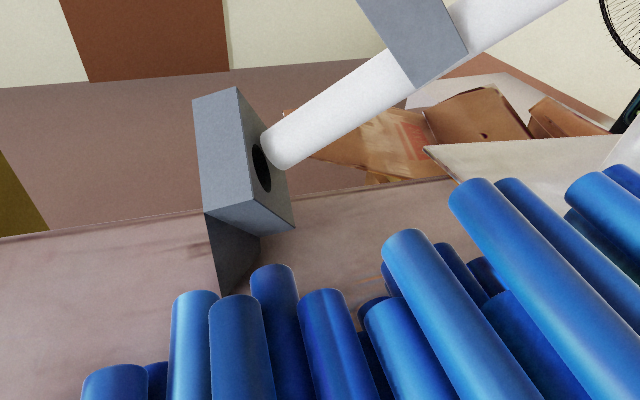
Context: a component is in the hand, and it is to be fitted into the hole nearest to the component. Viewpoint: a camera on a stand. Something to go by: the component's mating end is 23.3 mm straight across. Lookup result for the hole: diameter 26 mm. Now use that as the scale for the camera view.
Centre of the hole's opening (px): (262, 168)
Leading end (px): (273, 151)
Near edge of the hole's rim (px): (255, 170)
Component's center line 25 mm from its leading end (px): (311, 128)
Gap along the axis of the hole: 6.5 mm
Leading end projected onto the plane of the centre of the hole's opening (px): (262, 155)
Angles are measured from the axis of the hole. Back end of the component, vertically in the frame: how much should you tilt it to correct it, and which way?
14°, down
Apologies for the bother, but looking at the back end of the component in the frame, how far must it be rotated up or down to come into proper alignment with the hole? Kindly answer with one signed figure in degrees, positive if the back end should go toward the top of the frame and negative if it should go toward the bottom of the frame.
-14°
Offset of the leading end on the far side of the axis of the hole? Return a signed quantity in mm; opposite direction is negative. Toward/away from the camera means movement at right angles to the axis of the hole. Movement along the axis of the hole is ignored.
8.9
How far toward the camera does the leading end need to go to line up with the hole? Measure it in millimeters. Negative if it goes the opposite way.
8.9
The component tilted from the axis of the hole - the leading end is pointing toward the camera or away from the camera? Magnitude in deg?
14 degrees away
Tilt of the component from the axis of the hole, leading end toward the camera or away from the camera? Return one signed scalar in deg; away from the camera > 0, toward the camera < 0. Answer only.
14
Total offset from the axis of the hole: 11.2 mm
